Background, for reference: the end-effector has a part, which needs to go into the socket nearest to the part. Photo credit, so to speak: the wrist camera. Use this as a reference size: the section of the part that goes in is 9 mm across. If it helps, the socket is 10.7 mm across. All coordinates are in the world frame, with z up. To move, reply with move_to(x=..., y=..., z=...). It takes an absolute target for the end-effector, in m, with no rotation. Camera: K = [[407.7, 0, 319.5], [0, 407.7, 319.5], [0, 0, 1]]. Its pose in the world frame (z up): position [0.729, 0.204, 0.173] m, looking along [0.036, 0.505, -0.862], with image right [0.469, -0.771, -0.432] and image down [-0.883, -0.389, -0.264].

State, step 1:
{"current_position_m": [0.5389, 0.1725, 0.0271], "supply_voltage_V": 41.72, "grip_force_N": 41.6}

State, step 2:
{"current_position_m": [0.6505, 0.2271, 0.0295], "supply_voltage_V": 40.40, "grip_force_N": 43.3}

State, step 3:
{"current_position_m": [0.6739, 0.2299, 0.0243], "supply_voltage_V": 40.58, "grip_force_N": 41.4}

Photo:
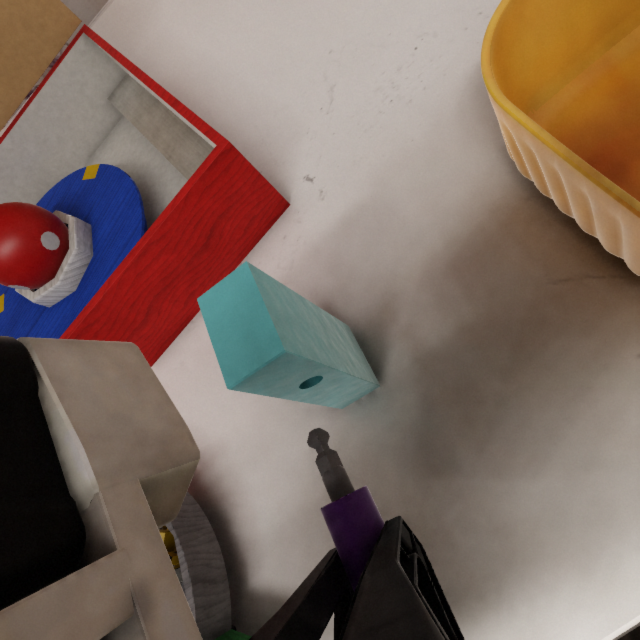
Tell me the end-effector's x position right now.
0.6739
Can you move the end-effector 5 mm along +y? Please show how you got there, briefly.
Now at [0.6739, 0.2299, 0.0243]
Move by [0.0000, 0.0050, 0.0000]
x: 0.6739 + 0.0000 = 0.6739
y: 0.2299 + 0.0050 = 0.2349
z: 0.0243 + 0.0000 = 0.0243
Answer: move_to(x=0.6739, y=0.2349, z=0.0243)
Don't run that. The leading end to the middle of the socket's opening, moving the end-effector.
move_to(x=0.6869, y=0.2455, z=0.0142)
